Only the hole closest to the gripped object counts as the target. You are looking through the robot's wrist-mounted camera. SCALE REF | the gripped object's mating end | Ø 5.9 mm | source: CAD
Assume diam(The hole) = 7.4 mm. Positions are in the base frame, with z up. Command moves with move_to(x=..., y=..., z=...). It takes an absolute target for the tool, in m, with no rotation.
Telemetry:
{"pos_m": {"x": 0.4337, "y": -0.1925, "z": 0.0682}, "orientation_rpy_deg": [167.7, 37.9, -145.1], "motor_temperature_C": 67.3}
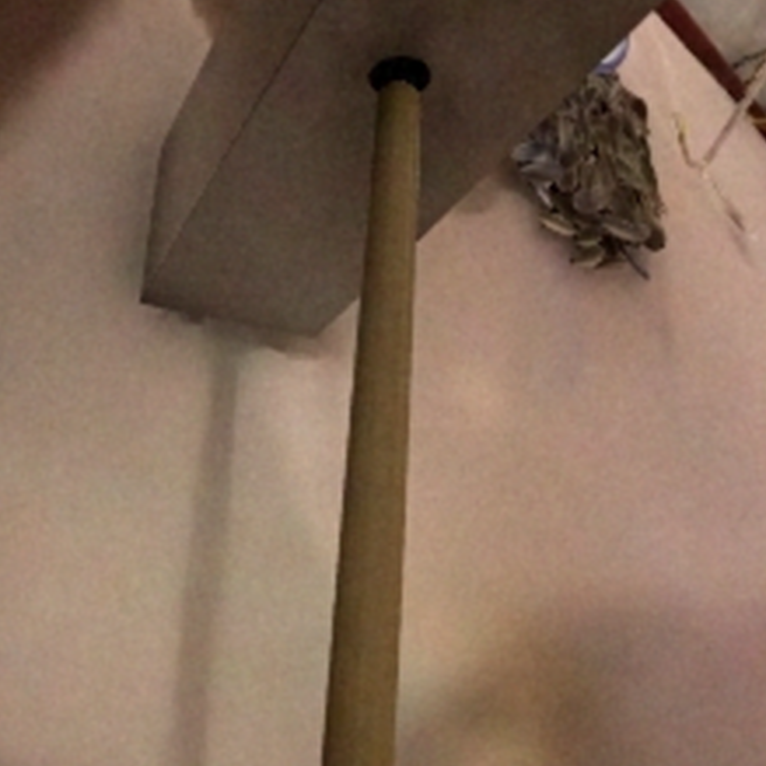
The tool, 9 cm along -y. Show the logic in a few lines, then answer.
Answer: Now at {"x": 0.4337, "y": -0.1925, "z": 0.0682}
Move by {"x": 0.0000, "y": -0.0900, "z": 0.0000}
x: 0.4337 + 0.0000 = 0.4337
y: -0.1925 - 0.0900 = -0.2825
z: 0.0682 + 0.0000 = 0.0682
Final answer: move_to(x=0.4337, y=-0.2825, z=0.0682)
